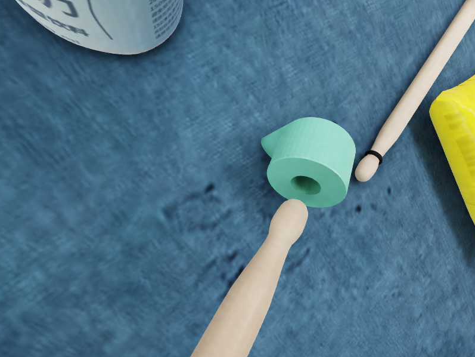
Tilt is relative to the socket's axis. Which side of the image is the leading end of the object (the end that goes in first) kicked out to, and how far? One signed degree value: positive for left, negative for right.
-8°

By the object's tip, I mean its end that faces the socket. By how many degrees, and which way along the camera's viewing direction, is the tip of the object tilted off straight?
8° away from the camera

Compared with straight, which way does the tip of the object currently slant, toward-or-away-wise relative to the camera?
Away from the camera

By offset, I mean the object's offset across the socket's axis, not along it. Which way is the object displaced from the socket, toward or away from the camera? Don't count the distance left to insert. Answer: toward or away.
toward

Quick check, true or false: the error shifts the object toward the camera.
True
